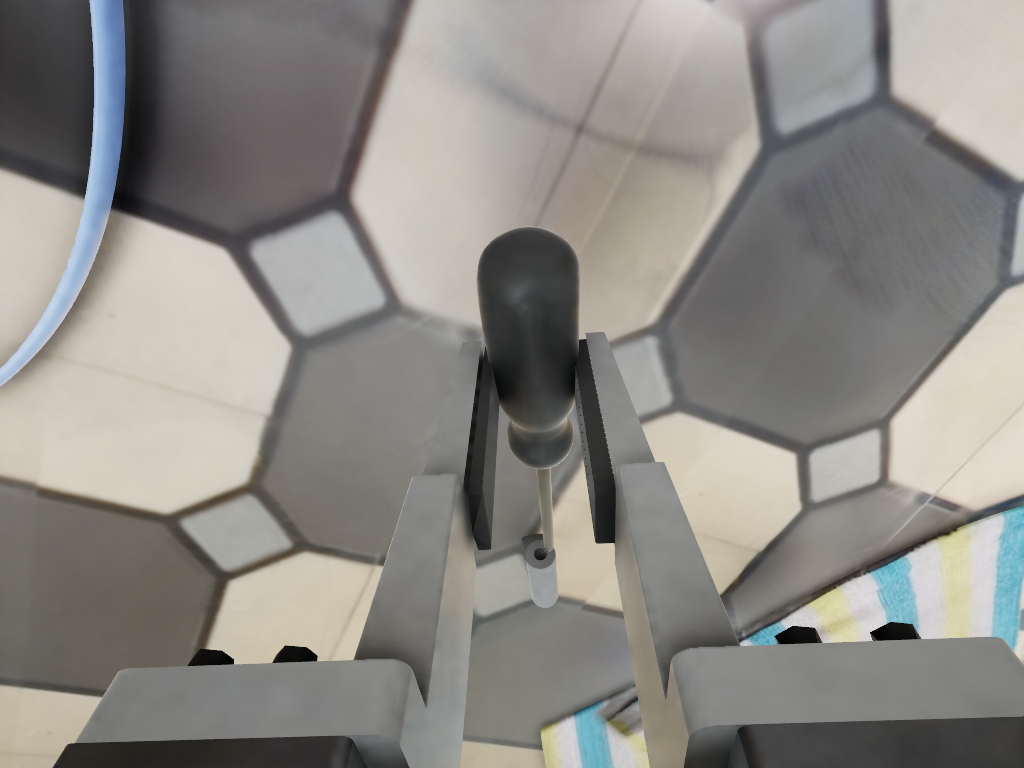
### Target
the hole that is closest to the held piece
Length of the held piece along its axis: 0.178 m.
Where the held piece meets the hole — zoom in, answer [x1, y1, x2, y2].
[500, 490, 600, 590]
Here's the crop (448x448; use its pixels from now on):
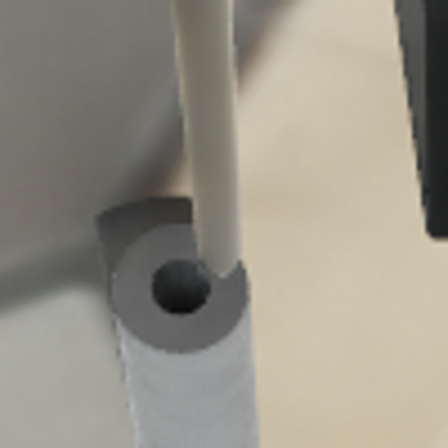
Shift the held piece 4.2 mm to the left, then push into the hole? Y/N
No. Tilt the held piece's rear end 9° further from the camera, pivoting on its leading end. Then make that move, and push it straight in.
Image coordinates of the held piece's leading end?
[221, 270]
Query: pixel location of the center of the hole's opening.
[180, 287]
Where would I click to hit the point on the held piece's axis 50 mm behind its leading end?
[208, 100]
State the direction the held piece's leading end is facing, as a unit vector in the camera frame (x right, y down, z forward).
[0.08, 0.53, 0.85]
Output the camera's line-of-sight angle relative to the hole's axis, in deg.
24°
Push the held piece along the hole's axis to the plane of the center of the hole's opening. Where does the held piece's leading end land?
[223, 286]
